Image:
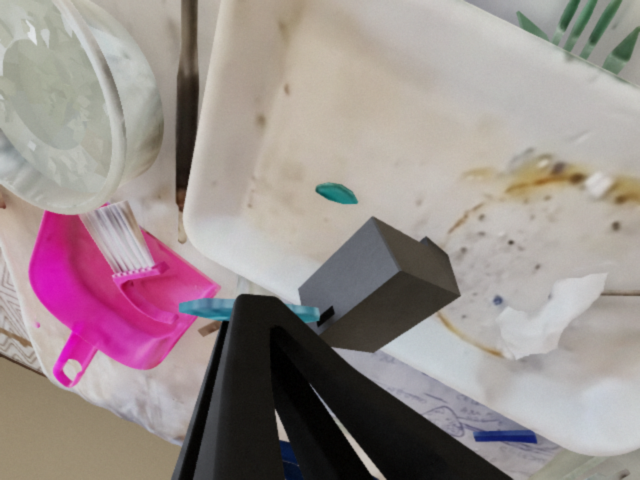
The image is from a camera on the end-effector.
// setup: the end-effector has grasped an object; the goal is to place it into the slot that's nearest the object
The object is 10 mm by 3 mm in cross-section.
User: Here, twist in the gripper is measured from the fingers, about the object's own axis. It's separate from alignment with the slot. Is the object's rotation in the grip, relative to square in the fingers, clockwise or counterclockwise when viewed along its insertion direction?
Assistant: Clockwise
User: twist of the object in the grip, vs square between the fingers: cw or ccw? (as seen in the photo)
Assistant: cw
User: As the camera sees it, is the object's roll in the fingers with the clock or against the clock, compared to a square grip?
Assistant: with the clock
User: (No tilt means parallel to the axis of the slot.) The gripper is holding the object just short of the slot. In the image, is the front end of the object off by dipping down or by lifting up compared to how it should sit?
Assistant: up
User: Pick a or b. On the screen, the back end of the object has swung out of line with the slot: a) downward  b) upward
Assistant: a
